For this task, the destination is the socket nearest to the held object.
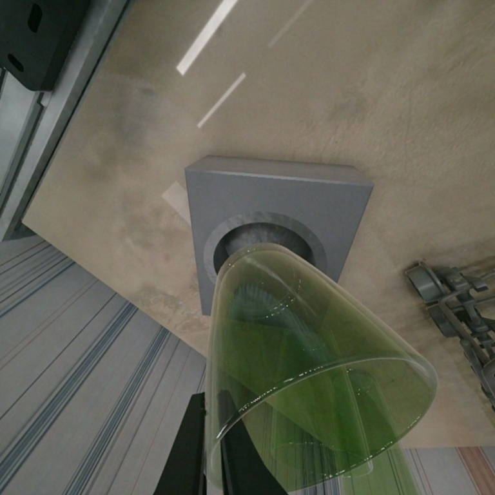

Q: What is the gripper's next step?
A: Swing the held object's tail end 20 degrees left and 9 degrees farther from the camera, pivoting on its leading end. Shift the held object 2 mm closer to the camera. Then guide it straight in.

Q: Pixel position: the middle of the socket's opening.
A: [262, 268]

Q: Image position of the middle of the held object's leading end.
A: [259, 281]

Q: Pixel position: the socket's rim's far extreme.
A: [256, 302]

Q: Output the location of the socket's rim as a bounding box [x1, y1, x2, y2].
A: [213, 222, 315, 303]

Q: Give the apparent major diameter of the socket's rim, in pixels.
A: 103 px

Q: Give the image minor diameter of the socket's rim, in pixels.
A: 81 px

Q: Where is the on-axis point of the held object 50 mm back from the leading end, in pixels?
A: [284, 337]

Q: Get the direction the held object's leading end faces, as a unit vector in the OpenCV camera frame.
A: [-0.21, -0.43, 0.88]

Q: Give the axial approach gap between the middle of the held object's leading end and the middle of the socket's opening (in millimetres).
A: 12 mm

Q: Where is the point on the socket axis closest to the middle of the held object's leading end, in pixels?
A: [260, 279]

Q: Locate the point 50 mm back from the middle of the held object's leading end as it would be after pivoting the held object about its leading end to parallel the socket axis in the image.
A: [248, 345]
